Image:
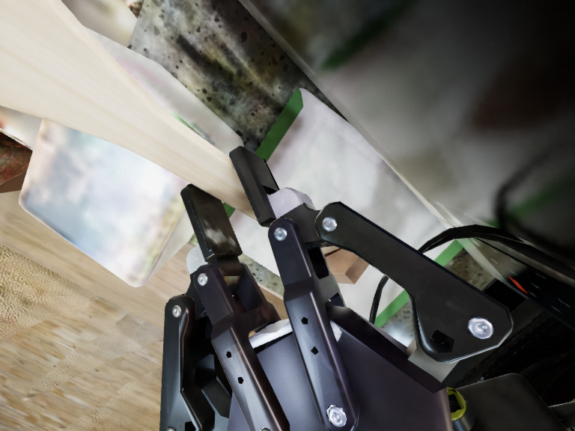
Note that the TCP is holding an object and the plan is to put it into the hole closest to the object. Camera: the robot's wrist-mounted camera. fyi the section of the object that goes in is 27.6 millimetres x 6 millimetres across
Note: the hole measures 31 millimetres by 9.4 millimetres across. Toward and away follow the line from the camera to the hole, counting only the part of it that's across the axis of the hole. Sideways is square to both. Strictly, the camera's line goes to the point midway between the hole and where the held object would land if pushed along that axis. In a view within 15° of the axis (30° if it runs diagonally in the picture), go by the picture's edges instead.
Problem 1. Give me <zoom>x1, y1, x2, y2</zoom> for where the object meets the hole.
<zoom>290, 200, 390, 300</zoom>
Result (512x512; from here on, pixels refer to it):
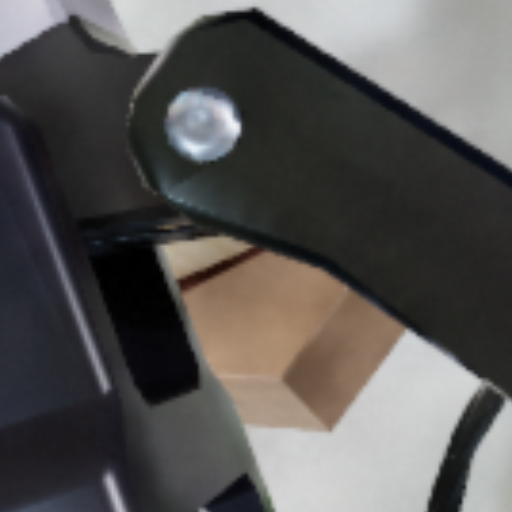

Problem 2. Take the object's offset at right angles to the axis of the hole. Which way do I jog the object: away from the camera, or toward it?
away

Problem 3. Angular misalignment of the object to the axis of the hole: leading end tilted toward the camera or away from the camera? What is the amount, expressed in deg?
away, 12°

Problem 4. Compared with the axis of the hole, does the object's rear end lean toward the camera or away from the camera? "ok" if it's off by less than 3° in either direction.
toward

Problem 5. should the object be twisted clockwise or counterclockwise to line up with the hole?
counterclockwise

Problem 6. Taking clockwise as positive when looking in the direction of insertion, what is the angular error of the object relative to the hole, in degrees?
5°
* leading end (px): [221, 246]
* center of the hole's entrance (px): [226, 246]
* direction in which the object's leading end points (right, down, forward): [0.51, 0.34, 0.79]
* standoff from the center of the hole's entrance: 9.4 mm
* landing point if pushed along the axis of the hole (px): [240, 269]
